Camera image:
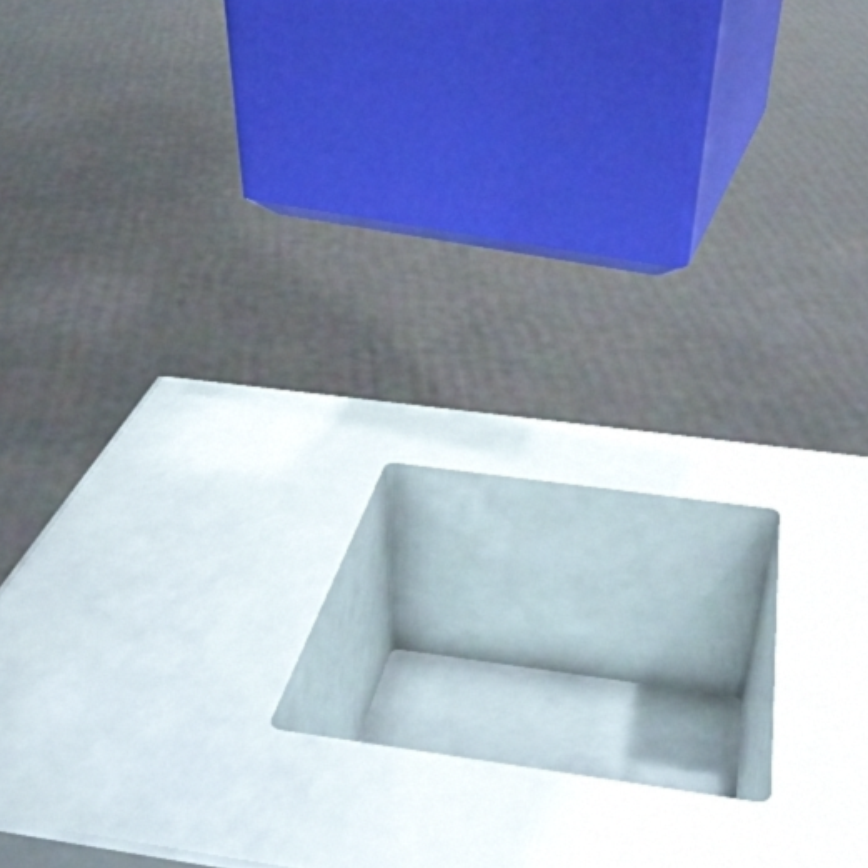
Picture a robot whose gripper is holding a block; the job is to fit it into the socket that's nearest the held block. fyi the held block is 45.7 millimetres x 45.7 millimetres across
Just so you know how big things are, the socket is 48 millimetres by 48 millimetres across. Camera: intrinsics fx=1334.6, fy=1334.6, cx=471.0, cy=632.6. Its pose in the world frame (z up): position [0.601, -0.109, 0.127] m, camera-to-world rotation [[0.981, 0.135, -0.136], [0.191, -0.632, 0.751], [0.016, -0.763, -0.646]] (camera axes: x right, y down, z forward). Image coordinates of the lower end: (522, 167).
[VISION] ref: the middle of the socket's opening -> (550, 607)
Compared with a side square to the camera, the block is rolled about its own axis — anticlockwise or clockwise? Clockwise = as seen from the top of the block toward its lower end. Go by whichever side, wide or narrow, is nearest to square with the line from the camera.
clockwise

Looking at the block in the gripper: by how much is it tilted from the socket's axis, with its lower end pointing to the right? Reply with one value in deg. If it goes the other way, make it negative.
0

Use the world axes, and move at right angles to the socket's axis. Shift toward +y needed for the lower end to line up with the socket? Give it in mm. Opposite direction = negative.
-32.2

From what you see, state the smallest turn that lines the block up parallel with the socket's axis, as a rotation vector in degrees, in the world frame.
[0, 0, 0]

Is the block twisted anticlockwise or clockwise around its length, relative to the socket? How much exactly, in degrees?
8 degrees clockwise

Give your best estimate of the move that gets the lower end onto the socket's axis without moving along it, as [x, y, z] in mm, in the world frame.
[9.8, -32.2, 0.0]

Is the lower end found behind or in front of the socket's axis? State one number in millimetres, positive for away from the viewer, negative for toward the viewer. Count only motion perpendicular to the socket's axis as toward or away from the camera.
33.2

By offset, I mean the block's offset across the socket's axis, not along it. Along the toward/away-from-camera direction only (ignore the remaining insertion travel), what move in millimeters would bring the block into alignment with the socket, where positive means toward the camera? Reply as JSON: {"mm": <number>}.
{"mm": 33.2}
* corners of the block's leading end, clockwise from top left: (247, 215), (405, 78), (759, 125), (679, 286)
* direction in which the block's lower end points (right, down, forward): [-0.02, 0.76, 0.65]
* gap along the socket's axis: 35.0 mm
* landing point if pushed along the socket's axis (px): (511, 440)
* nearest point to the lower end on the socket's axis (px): (570, 308)
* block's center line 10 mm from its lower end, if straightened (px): (526, 73)
